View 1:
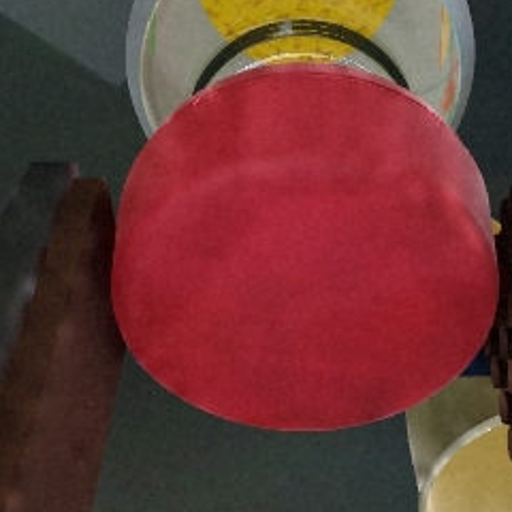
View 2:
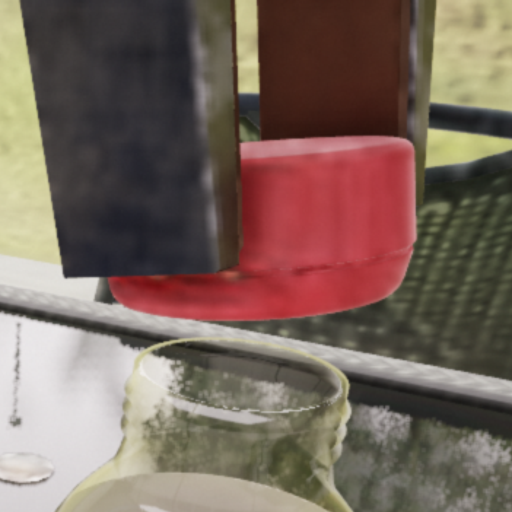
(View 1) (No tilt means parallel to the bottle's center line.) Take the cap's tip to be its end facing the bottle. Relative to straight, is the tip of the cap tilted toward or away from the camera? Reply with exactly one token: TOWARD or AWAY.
TOWARD
